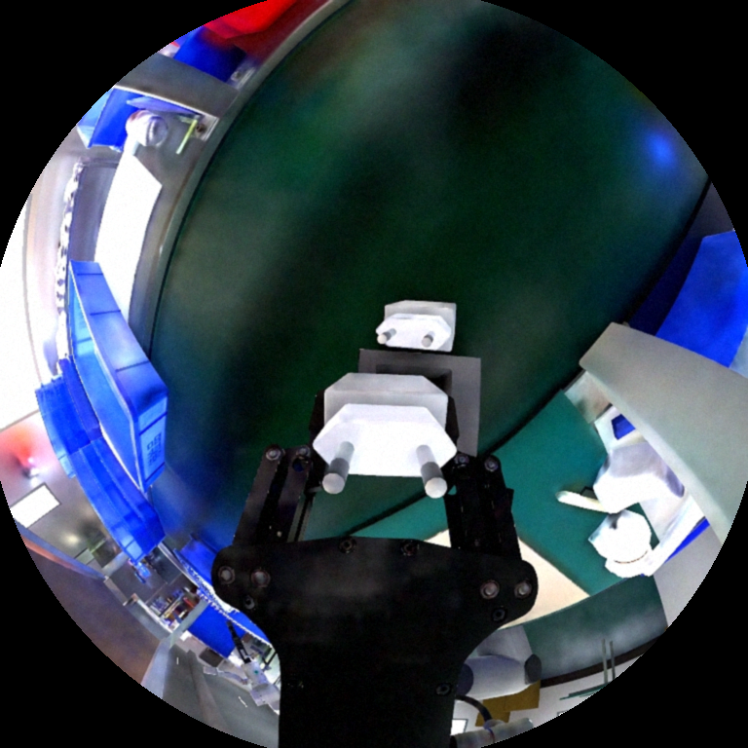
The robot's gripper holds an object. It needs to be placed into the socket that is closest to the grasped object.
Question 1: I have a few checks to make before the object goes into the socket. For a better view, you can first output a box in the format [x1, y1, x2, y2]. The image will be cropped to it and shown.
[230, 210, 540, 520]
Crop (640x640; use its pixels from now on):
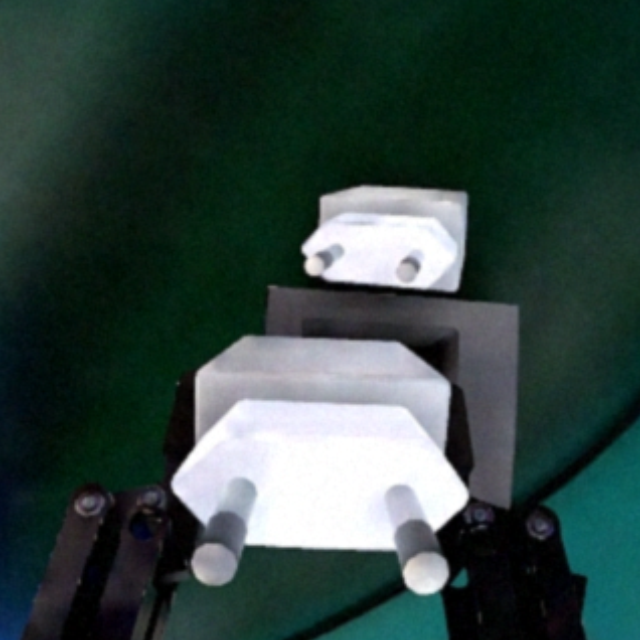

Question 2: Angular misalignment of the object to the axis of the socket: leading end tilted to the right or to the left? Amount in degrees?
0°

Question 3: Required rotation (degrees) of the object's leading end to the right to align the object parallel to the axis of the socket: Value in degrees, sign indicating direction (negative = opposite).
0

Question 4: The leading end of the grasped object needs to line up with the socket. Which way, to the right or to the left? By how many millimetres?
right, 14.6 mm

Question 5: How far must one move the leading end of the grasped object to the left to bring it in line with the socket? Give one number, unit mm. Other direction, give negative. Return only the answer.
-14.6

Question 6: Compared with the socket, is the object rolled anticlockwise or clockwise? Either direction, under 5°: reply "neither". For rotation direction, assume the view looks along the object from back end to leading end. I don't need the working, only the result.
neither

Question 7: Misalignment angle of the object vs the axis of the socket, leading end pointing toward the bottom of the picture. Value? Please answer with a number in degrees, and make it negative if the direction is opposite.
-14

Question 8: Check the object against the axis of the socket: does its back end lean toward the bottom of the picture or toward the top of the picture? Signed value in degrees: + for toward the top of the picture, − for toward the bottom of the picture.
-14

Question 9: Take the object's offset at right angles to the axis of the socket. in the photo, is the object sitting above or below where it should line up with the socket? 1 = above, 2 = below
2

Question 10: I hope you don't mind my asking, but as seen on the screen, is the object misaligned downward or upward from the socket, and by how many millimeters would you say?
Downward, 3.7 mm
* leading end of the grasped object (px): (320, 387)
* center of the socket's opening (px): (379, 373)
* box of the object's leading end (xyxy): [239, 334, 402, 437]
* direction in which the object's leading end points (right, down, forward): [0.04, -0.10, 0.99]
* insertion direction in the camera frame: [0.03, 0.15, 0.99]
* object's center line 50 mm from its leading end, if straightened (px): (322, 366)
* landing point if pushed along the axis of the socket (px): (319, 389)
